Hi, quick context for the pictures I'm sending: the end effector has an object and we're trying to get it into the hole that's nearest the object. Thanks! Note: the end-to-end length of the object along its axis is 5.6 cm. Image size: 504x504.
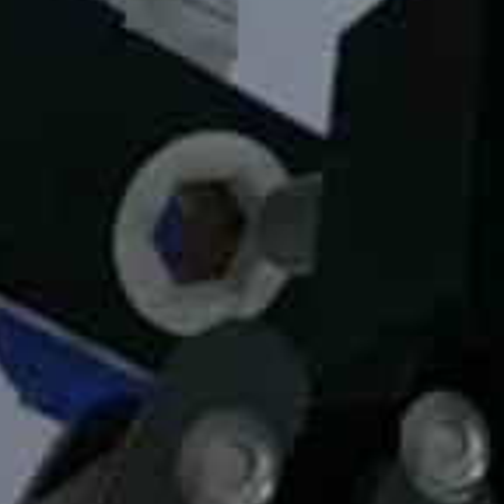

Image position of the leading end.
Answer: (272, 228)

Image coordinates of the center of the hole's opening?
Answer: (209, 232)

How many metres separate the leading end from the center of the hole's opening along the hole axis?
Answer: 0.0049 m

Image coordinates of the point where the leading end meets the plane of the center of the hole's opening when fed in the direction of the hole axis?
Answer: (250, 226)

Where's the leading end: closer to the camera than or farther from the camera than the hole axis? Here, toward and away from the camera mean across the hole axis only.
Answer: Farther

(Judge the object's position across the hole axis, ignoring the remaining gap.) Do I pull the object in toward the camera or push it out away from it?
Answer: Pull it in toward the camera, 3.1 mm.

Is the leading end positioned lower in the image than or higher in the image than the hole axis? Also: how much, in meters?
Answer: 0.0008 m higher

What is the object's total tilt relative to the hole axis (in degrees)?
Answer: 6
